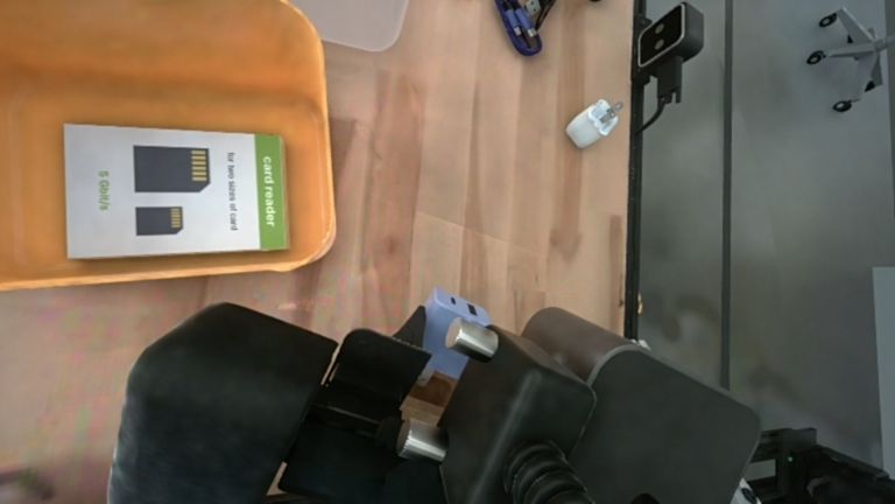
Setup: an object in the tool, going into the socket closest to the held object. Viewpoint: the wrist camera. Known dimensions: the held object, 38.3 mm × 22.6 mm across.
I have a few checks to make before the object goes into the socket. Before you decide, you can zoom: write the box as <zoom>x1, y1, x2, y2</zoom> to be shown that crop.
<zoom>350, 290, 510, 450</zoom>
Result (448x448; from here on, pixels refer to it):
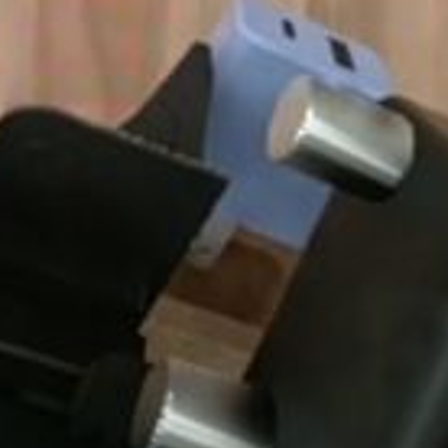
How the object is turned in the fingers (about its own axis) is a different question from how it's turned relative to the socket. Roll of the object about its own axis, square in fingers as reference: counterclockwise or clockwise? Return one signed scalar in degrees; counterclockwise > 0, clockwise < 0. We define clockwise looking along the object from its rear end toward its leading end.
-1
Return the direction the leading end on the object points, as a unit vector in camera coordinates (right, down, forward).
[-0.48, 0.85, 0.21]
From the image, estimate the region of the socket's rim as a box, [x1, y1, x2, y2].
[124, 201, 295, 341]
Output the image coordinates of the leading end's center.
[196, 243]
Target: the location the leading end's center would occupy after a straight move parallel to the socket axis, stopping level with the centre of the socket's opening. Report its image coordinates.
[193, 248]
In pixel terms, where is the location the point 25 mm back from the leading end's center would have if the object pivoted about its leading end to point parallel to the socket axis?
[247, 157]
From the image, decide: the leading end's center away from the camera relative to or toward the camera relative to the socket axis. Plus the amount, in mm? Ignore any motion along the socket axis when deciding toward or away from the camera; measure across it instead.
Away, 2.6 mm
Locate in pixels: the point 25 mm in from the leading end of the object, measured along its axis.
[247, 158]
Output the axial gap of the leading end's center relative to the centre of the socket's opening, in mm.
1.2 mm
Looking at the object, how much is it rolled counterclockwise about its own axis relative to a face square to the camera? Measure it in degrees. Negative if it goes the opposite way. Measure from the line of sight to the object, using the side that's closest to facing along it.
20
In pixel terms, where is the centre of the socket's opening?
[210, 268]
